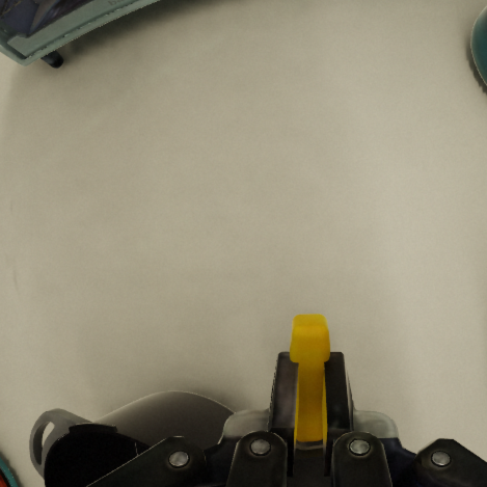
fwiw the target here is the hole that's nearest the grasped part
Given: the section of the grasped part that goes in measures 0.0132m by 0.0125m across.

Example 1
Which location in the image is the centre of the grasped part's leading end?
[308, 434]
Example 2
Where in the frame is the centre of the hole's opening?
[316, 432]
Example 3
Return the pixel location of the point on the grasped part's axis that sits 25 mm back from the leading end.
[309, 389]
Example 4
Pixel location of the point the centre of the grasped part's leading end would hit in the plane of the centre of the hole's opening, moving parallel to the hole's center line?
[309, 436]
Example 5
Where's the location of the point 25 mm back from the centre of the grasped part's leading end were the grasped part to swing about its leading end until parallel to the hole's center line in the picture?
[291, 388]
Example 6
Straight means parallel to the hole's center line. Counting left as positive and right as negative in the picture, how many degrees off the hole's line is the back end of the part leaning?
-13°
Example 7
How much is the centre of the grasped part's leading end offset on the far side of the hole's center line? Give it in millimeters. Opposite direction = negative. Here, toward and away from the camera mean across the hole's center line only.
-1.2
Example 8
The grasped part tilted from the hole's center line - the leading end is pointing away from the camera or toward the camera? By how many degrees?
7° away
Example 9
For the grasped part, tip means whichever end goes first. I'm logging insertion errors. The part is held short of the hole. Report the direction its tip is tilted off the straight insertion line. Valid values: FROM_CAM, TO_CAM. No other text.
FROM_CAM
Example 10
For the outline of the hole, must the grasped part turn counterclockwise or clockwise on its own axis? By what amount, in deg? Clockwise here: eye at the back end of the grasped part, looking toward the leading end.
4° clockwise
